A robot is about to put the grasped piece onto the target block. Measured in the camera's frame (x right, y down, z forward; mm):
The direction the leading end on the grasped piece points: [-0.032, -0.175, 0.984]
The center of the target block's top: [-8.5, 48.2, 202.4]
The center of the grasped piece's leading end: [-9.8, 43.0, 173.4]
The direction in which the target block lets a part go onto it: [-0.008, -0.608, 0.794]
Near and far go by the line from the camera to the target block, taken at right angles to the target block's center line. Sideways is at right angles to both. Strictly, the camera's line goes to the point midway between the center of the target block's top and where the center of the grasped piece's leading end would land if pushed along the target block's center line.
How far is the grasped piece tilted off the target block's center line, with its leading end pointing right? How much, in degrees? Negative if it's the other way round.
0
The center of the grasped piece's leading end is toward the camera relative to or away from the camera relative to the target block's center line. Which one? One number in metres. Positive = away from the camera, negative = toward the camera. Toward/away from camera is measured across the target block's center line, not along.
-0.0216
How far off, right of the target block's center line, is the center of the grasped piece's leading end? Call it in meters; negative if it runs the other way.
-0.0027
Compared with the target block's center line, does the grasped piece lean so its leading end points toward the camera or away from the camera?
away
